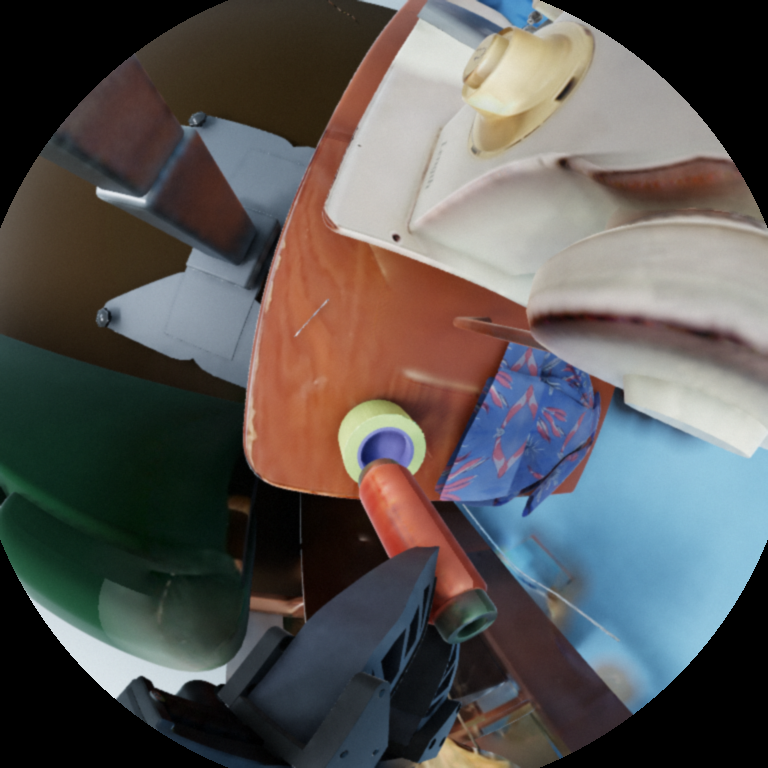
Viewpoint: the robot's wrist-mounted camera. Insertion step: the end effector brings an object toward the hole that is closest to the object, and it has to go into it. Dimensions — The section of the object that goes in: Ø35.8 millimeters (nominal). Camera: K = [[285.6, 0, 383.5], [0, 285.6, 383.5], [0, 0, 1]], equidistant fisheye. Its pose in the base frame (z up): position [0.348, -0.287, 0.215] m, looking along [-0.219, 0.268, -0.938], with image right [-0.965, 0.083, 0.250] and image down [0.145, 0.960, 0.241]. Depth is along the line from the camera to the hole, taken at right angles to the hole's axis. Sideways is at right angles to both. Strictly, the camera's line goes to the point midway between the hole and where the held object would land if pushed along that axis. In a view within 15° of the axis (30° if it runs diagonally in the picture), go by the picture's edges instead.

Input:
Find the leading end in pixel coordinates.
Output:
x=381, y=479

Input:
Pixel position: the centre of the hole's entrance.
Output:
x=386, y=454

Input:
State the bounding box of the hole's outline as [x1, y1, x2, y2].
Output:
[360, 430, 410, 476]

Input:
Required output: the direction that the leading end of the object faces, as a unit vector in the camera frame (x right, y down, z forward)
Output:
[-0.31, -0.21, 0.93]

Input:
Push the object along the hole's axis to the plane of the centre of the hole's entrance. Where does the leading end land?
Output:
x=371, y=458

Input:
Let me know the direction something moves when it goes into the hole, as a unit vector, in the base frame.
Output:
[0.00, 0.00, -1.00]

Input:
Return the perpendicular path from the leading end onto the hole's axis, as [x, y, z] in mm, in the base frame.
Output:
[-11.3, -0.7, 0.0]

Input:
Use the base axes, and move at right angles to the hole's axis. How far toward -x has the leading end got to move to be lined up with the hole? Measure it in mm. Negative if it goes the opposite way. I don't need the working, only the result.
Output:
11.3

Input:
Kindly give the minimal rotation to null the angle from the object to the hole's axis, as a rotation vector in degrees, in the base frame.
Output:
[-1, 4, 0]

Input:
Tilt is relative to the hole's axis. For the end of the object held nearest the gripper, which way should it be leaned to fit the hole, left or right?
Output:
left

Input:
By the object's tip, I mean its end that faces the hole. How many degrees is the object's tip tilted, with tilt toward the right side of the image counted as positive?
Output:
-4°
